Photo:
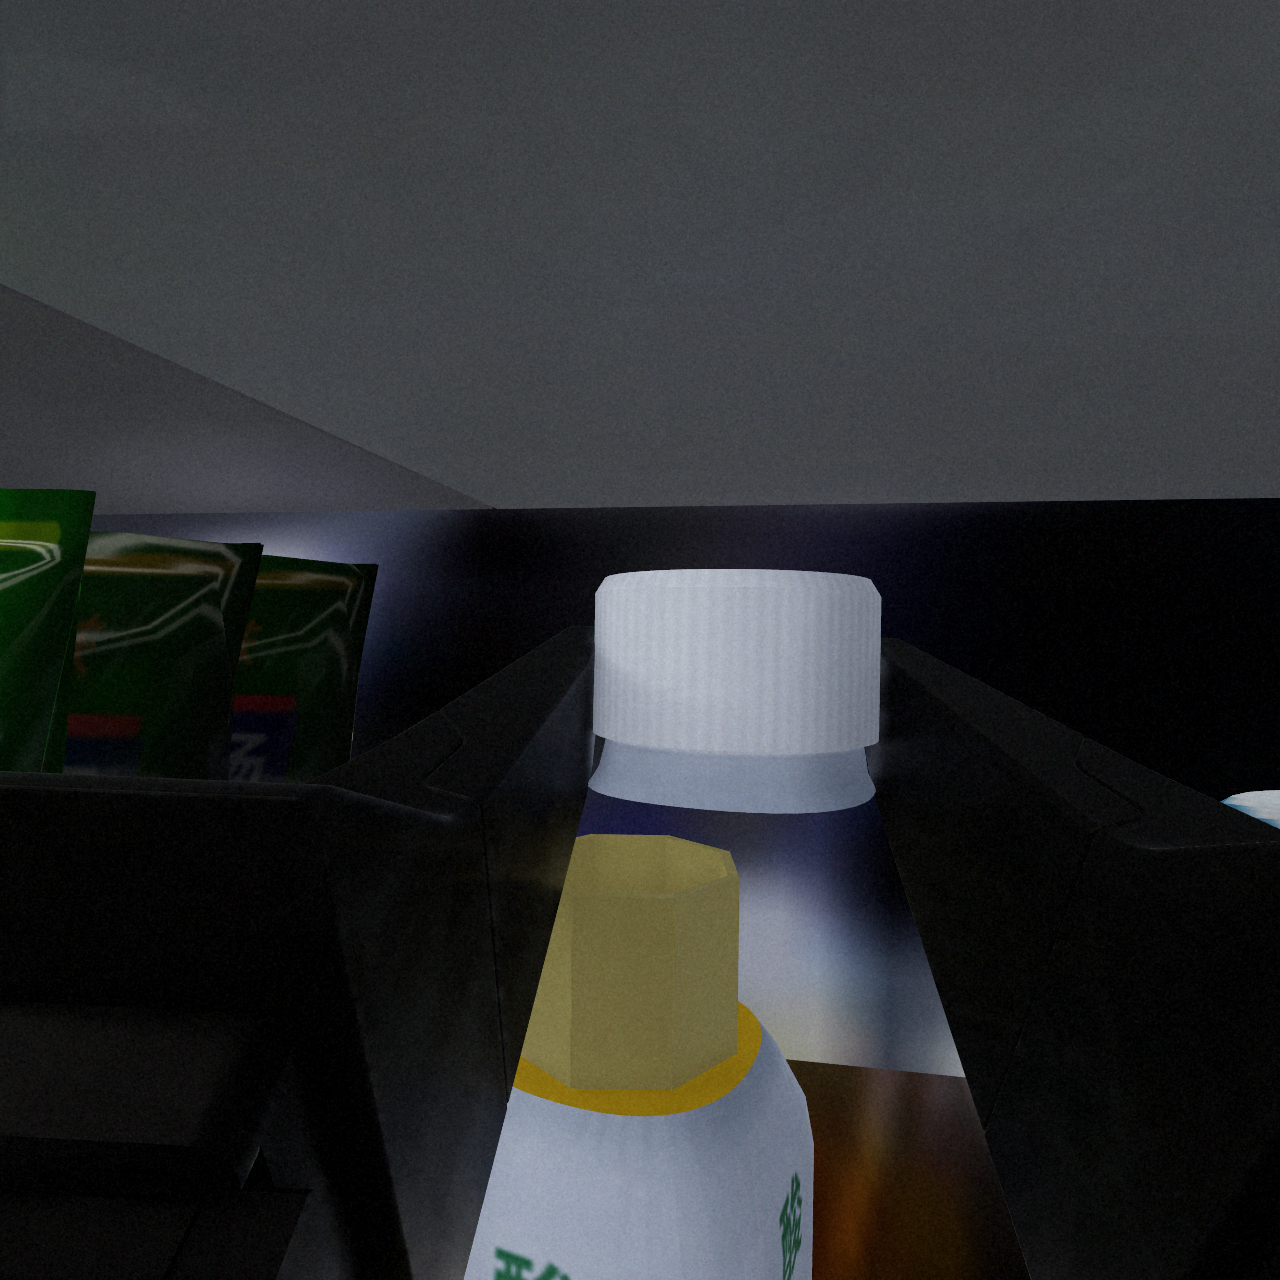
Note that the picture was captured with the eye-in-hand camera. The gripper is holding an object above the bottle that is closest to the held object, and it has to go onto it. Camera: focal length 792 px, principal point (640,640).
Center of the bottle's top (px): (627,861)
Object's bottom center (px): (731,782)
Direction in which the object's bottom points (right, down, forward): [-0.02, 1.00, 0.00]
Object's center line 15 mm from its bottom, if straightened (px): (733,668)
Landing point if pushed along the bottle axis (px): (730,870)
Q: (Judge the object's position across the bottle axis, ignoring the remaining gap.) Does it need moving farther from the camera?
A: Yes.
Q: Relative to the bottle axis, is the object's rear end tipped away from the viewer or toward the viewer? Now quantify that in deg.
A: 1 degree away
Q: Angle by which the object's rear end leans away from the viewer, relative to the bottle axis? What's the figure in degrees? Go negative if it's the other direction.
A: +1
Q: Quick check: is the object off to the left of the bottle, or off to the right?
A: It's off to the right.
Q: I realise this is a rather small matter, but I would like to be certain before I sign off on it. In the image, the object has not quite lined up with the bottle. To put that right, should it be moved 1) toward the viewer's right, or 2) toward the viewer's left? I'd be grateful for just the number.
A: 2
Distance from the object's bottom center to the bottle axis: 14 mm
